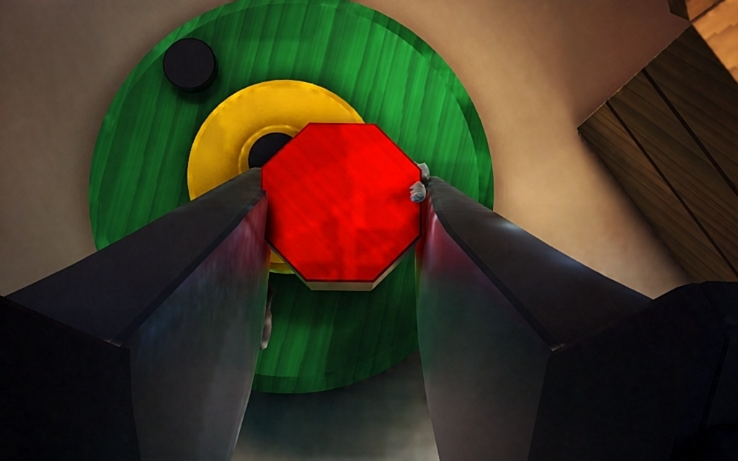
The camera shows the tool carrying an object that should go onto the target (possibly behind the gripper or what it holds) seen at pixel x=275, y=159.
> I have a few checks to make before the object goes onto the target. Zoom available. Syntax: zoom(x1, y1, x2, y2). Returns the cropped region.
zoom(160, 30, 490, 360)
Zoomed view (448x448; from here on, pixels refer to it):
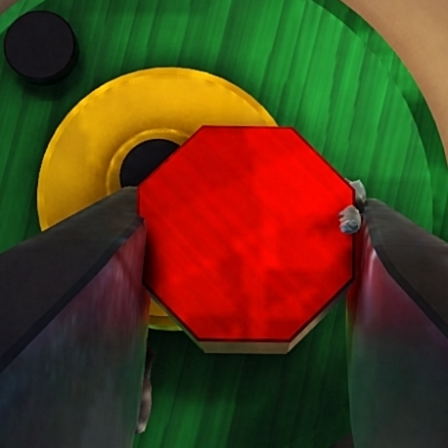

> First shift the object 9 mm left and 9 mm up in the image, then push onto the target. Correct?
Not yet. Swing the object's rear end 2° down in the image, pivoting on its lower end. Then make that move, and guide it straight on.
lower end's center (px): (247, 257)
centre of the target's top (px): (157, 175)
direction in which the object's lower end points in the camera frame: [-0.02, 0.14, 0.99]
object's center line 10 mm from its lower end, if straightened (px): (244, 244)
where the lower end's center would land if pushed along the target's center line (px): (247, 257)
